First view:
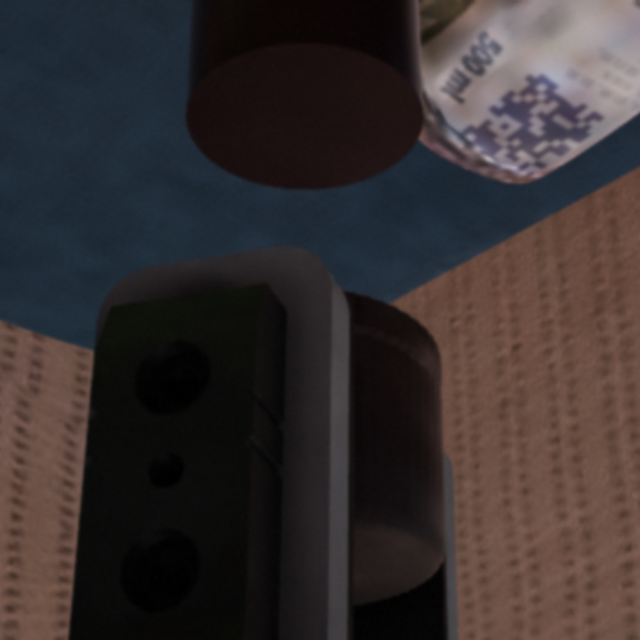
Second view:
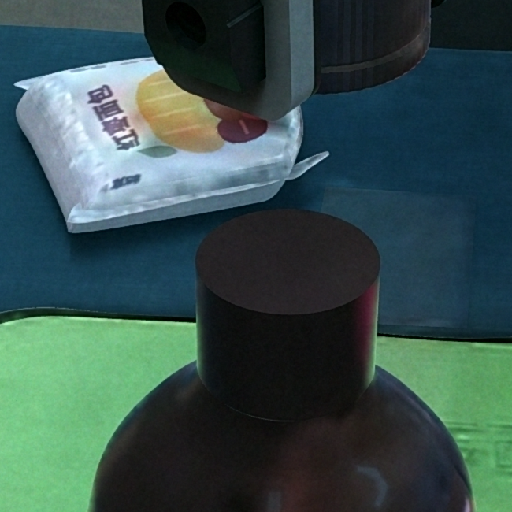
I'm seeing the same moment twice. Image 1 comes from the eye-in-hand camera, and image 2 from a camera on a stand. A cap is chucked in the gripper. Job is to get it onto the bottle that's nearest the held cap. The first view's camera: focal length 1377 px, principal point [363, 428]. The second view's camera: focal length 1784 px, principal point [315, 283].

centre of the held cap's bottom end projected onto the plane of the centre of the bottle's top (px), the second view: [311, 240]
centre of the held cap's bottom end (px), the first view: [282, 359]
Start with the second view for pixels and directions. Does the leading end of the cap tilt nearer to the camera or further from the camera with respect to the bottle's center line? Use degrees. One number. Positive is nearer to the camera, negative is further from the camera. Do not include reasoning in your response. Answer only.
-1
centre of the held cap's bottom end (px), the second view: [313, 40]
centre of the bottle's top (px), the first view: [305, 123]
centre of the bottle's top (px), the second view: [287, 259]
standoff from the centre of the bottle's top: 34 mm
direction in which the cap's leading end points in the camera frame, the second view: [0.00, 0.81, 0.59]
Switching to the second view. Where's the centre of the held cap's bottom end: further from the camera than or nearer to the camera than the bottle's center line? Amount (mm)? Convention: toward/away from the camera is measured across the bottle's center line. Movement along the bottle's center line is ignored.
5 mm further
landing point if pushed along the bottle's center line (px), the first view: [286, 91]
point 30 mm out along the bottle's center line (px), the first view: [303, 350]
